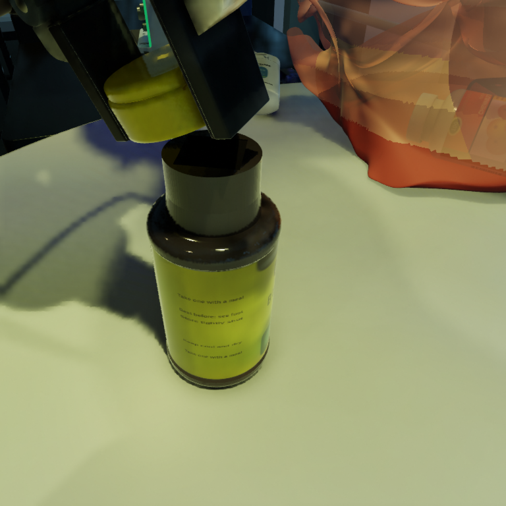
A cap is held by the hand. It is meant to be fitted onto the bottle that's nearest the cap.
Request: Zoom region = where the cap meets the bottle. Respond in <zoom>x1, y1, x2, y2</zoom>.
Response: <zoom>40, 0, 310, 270</zoom>
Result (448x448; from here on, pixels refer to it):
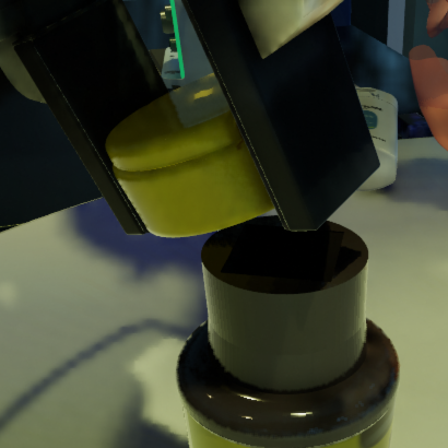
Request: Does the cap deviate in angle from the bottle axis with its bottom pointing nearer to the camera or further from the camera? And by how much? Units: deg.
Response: 3 degrees nearer
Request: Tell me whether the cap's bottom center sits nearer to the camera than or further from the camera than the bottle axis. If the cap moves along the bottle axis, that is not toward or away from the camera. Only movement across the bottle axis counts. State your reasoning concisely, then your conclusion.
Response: Bottom at [243, 182], bottle at [285, 250]
Gap along the axis ≈ 12.2 mm
Pushed straight on, it lands at [248, 242]
Its miss has a component of 9.5 px further from the camera
Scale that way ≈ 2.32 px/mm
Offset = 9.5 / 2.32 = 4.1 mm
Answer: Further
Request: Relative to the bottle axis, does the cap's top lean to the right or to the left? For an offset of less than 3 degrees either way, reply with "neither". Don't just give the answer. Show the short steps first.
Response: Bottom at [243, 182]
10 mm back along its center line: [220, 129]
If it were straight, that would be at [238, 127]
The difference has a component of 18.3 px to the left
At about 5.63 px/mm, that's 18.3 / 5.63 = 3.3 mm
Its top leans asin(3.3 / 10) = 19° that way, so its bottom points to the right
Answer: Left
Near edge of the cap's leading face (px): [241, 222]
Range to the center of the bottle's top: 13.8 cm
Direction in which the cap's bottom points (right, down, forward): [0.31, 0.73, 0.61]
